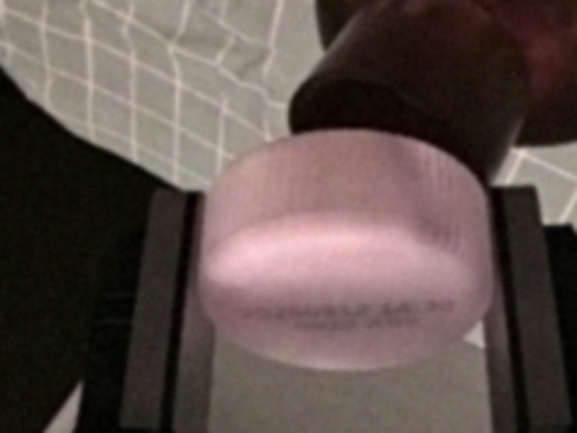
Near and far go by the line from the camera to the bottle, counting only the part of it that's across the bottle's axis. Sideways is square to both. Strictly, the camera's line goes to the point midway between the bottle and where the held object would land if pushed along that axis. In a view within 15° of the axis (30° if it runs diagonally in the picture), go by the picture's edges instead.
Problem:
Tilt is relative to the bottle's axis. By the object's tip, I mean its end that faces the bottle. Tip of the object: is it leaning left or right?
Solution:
Left.
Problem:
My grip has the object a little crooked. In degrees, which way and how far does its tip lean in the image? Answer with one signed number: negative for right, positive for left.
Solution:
26.5°
